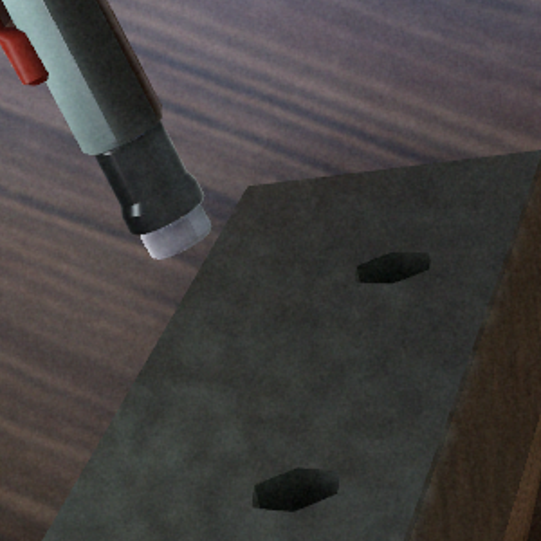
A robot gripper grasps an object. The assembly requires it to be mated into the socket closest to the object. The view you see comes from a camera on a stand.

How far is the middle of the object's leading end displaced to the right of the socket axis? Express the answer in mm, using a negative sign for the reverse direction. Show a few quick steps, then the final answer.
Leading end at [183, 244], socket at [295, 489]
Gap along the axis ≈ 26.2 mm
Pushed straight in, it lands at [242, 491]
Its miss has a component of 52.5 px to the left
Scale that way ≈ 10.3 px/mm
Offset = 52.5 / 10.3 = 5.1 mm
=> -5.1

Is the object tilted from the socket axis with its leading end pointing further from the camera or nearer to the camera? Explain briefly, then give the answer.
If it were straight, the object would be seen about 70° from end-on
It's seen about 78° from end-on
Its back end leans 78 - 70 = 8° further from the camera, so its leading end points nearer to the camera
=> nearer

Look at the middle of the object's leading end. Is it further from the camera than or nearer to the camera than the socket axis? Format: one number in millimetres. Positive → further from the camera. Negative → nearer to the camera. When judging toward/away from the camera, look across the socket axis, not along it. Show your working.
Leading end at [183, 244], socket at [295, 489]
Gap along the axis ≈ 26.2 mm
Pushed straight in, it lands at [242, 491]
Its miss has a component of 10.2 px further from the camera
Scale that way ≈ 4.38 px/mm
Offset = 10.2 / 4.38 = 2.3 mm
=> 2.3

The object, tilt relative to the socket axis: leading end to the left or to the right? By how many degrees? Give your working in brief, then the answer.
Leading end at [183, 244]
20 mm back along its center line: [83, 54]
If it were straight, that would be at [135, 42]
The difference has a component of 53.9 px to the left
At about 10.98 px/mm, that's 53.9 / 10.98 = 4.9 mm
Its back end leans asin(4.9 / 20) = 14° that way, so its leading end points to the right
=> right, 14 degrees
